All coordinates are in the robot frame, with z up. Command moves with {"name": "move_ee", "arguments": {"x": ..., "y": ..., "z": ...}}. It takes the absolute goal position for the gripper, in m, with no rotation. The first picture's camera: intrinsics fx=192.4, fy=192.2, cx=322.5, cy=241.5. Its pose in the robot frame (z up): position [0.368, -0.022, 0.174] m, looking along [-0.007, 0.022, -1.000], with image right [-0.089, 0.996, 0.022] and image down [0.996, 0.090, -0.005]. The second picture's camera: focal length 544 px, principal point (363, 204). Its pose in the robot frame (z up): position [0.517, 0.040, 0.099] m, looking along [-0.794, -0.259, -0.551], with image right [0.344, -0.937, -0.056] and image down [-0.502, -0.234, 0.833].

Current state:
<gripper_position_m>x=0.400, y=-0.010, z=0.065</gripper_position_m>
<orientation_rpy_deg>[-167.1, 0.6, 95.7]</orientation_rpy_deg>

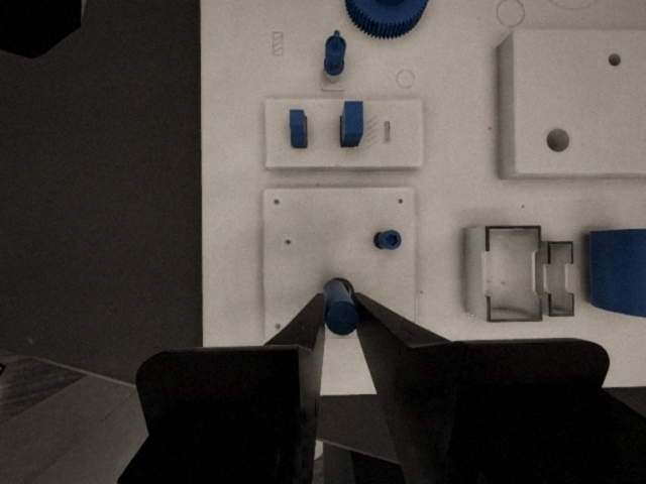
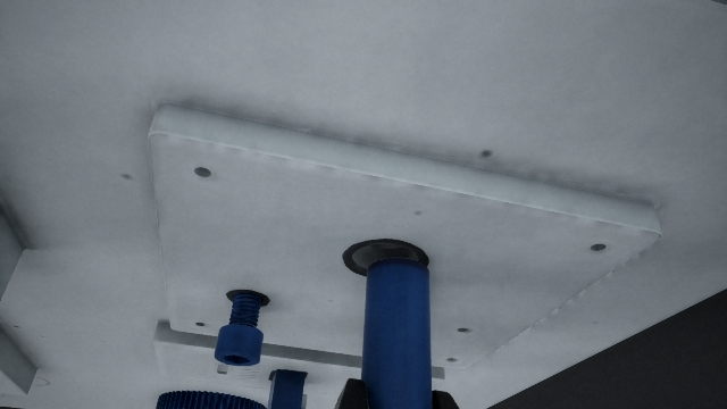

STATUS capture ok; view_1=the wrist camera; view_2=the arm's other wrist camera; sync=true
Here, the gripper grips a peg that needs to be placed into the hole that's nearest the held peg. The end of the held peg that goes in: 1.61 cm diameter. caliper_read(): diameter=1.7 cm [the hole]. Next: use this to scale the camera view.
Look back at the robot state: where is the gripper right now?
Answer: x=0.400, y=-0.010, z=0.065

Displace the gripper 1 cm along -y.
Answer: {"name": "move_ee", "arguments": {"x": 0.400, "y": -0.020, "z": 0.065}}

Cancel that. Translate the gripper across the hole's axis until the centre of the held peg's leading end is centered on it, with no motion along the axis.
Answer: {"name": "move_ee", "arguments": {"x": 0.402, "y": -0.006, "z": 0.065}}
